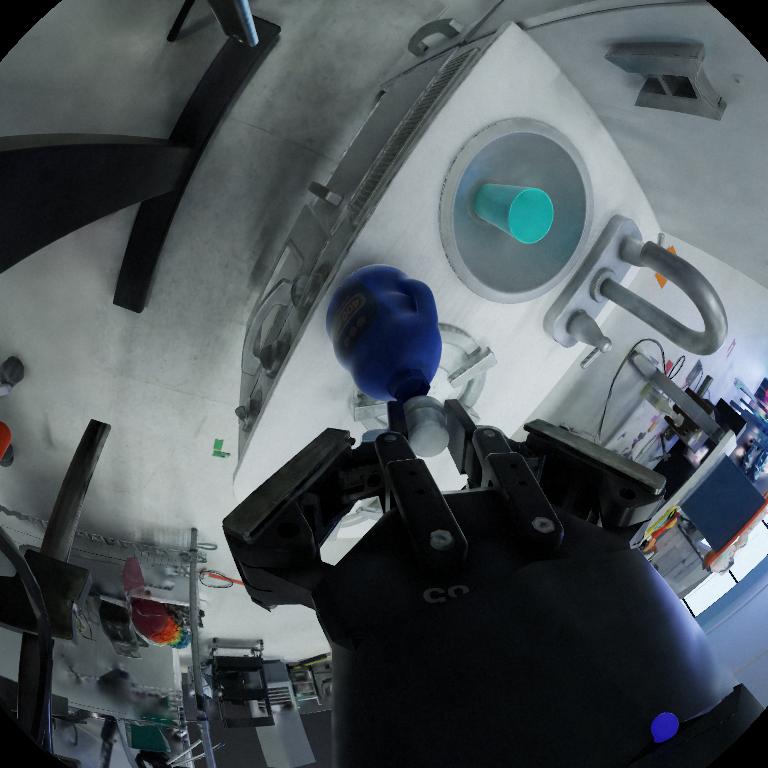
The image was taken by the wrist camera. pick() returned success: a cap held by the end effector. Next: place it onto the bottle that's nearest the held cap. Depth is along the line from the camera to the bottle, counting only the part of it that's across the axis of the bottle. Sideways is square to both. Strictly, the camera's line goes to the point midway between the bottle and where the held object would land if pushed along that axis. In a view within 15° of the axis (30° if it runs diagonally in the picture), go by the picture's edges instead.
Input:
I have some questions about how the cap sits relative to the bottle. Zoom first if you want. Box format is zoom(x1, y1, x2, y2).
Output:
zoom(360, 340, 480, 460)
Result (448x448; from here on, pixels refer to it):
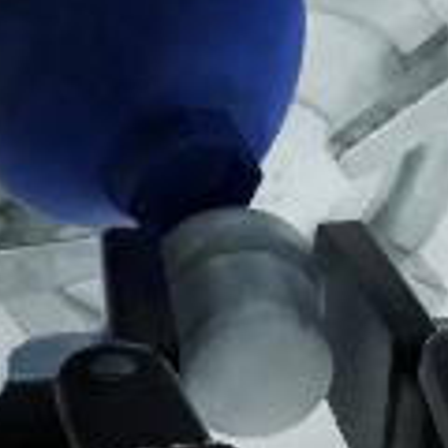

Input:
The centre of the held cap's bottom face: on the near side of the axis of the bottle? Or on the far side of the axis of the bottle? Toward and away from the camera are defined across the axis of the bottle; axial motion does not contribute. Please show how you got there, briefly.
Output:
Leading end at (229, 285), bottle at (196, 192)
Gap along the axis ≈ 7.1 mm
Pushed straight on, it lands at (211, 252)
Its miss has a component of 59.3 px to the far side
Scale that way ≈ 5.09 px/mm
Offset = 59.3 / 5.09 = 11.7 mm
Answer: far side

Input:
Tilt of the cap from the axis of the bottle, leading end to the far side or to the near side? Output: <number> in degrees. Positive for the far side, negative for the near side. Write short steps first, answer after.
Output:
If it were straight, the cap would be seen about 48° from end-on
It's seen about 31° from end-on
Its rear end leans 48 - 31 = 17° to the near side, so its leading end points to the far side
Answer: 17

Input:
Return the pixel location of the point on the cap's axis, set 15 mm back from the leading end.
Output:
(247, 342)

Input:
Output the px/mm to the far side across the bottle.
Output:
5.3

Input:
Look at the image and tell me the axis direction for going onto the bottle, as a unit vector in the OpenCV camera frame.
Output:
[-0.28, -0.59, 0.76]

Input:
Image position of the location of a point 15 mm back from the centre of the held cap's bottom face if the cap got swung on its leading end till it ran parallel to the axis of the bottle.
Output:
(270, 360)
